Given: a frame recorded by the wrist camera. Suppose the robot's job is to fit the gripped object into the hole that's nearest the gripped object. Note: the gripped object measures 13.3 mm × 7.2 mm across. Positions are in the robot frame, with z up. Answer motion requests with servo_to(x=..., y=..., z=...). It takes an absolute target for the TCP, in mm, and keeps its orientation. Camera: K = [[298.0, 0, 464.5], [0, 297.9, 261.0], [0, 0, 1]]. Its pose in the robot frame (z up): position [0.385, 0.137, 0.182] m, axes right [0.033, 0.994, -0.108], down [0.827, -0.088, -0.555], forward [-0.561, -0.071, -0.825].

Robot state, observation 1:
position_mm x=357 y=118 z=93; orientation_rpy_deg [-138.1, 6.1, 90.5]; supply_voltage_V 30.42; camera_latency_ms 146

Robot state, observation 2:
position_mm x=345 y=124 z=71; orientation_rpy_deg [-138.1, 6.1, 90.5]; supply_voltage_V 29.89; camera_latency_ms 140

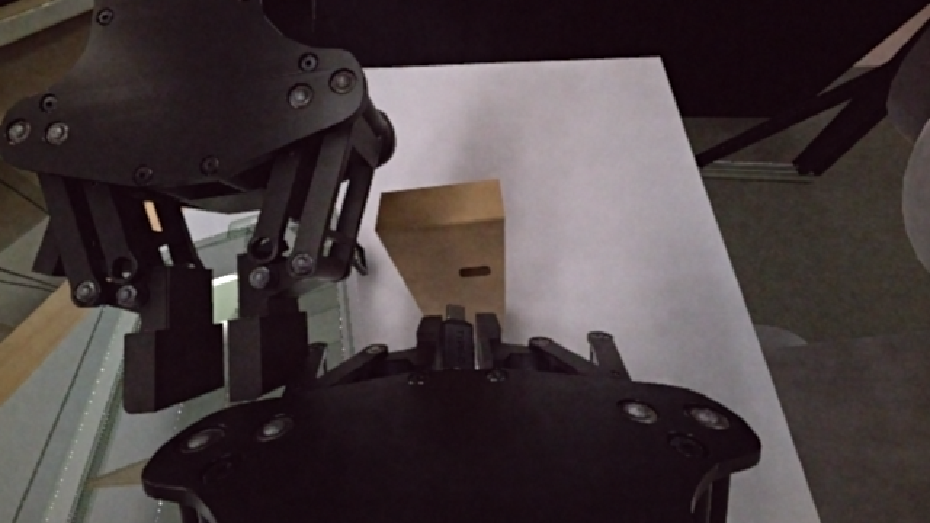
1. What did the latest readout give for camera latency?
140 ms
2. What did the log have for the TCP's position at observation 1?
x=357 y=118 z=93
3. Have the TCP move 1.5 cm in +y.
servo_to(x=345, y=139, z=71)
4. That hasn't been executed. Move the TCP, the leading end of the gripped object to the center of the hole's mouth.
servo_to(x=327, y=133, z=67)
